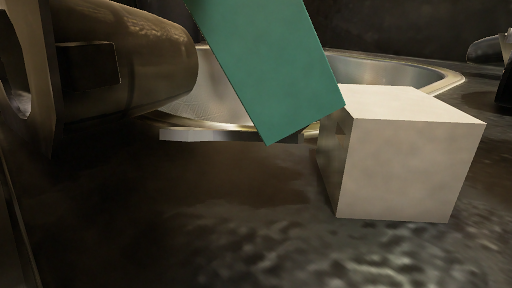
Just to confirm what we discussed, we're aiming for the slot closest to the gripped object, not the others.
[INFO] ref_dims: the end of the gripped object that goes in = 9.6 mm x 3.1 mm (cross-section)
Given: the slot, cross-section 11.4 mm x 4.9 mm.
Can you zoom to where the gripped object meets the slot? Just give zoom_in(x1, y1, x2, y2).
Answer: zoom_in(180, 60, 380, 260)
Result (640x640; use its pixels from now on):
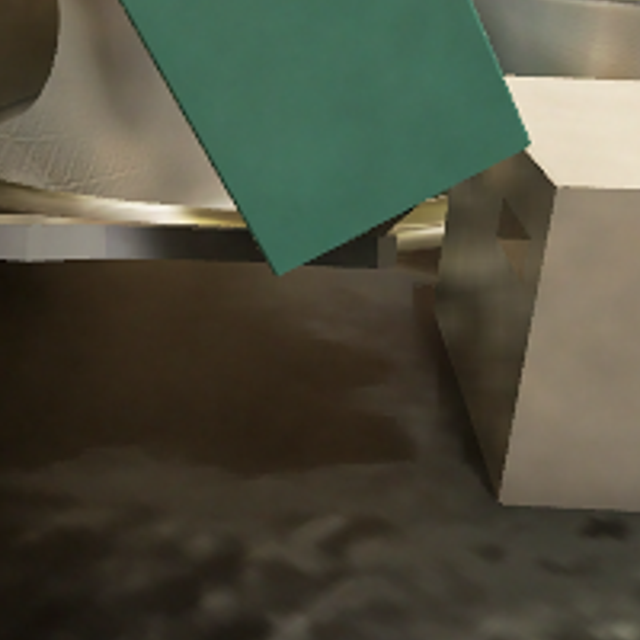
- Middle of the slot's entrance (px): (512, 237)
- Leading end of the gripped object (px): (394, 249)
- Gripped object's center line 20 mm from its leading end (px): (188, 241)
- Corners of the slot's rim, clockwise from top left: (503, 195), (530, 236), (521, 283), (496, 238)
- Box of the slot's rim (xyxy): [496, 195, 530, 283]
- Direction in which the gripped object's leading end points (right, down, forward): [1.00, 0.04, -0.02]
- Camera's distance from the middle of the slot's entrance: 9.6 cm
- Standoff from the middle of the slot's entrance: 12.7 mm
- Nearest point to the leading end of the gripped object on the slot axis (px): (387, 232)
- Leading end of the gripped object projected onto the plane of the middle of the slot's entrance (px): (527, 255)

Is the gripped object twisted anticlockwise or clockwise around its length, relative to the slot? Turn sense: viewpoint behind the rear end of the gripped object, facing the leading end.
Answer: Anticlockwise

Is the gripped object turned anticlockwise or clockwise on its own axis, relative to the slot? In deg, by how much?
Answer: Anticlockwise, 19°

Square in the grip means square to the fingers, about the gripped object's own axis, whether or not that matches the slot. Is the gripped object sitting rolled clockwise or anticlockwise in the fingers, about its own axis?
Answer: Anticlockwise

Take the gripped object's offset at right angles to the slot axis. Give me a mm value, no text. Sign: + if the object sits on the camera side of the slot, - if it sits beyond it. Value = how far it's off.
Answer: 5.6

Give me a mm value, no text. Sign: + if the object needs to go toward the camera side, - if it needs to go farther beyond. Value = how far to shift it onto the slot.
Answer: -5.6

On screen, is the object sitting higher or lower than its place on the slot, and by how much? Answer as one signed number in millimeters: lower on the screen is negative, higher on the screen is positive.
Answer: -1.7 mm

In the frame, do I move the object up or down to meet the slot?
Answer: up
